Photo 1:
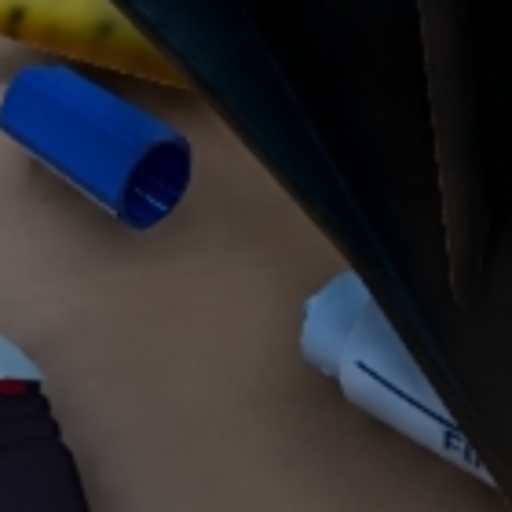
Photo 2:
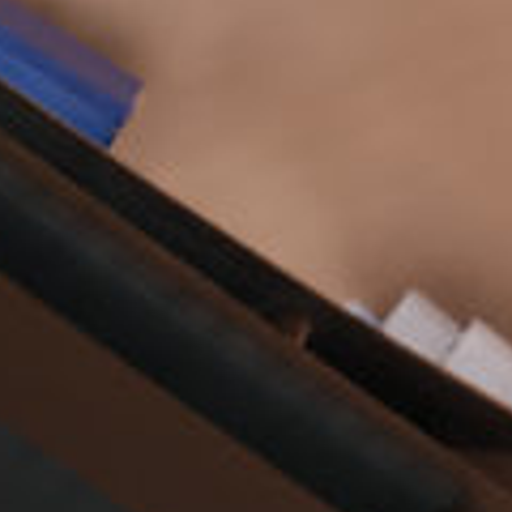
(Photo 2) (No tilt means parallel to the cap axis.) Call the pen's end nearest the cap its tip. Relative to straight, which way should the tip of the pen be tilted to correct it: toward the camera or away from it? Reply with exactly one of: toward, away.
toward
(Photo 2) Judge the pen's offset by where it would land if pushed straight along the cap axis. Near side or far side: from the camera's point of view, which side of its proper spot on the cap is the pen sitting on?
Far side
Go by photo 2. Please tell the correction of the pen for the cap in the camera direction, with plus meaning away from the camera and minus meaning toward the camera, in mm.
-3 mm
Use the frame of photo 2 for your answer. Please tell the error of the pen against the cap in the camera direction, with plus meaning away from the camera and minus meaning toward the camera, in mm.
+3 mm
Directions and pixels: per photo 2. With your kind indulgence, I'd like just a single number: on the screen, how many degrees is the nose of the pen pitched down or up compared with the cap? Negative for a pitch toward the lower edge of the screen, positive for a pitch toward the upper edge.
+6°
